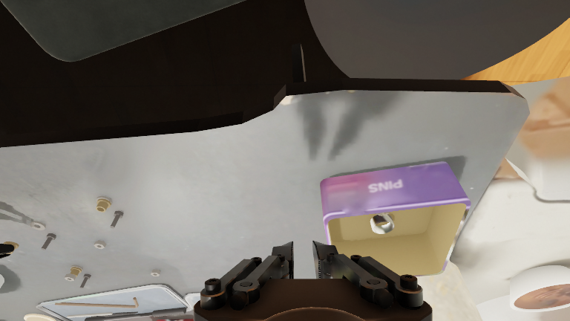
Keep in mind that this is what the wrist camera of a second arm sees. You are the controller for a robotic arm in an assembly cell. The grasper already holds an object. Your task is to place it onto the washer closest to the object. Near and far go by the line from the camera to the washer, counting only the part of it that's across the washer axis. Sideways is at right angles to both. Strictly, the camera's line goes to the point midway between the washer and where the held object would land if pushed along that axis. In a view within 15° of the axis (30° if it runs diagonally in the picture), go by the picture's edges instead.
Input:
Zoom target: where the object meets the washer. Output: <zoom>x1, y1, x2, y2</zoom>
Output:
<zoom>0, 190, 100, 290</zoom>
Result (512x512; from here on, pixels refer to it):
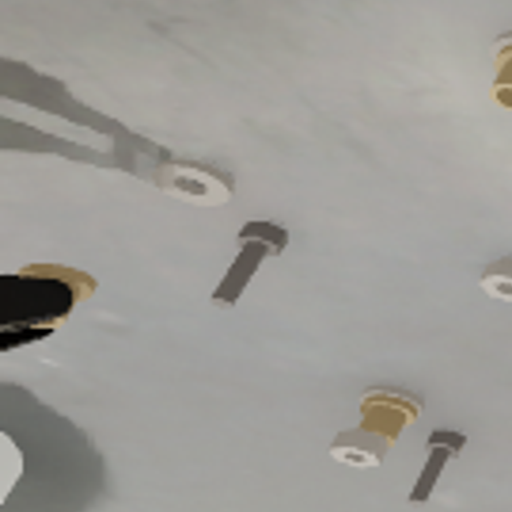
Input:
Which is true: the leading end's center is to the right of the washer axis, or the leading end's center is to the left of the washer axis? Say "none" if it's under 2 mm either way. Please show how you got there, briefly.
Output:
Leading end at (58, 278), washer at (190, 186)
Gap along the axis ≈ 26.5 mm
Pushed straight on, it lands at (135, 175)
Its miss has a component of 52.3 px to the left
Scale that way ≈ 5.16 px/mm
Offset = 52.3 / 5.16 = 10.1 mm
Answer: left
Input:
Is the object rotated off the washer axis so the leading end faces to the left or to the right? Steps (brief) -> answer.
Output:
Leading end at (58, 278)
10 mm back along its center line: (33, 322)
If it were straight, that would be at (26, 321)
The difference has a component of 6.9 px to the right
At about 5.72 px/mm, that's 6.9 / 5.72 = 1.2 mm
Its back end leans asin(1.2 / 10) = 7° that way, so its leading end points to the left
Answer: left
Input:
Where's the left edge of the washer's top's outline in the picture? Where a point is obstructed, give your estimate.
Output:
(151, 171)
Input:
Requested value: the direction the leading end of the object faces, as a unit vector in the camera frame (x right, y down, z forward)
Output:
[-0.09, -0.73, 0.67]
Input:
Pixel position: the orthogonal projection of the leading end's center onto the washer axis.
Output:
(116, 288)
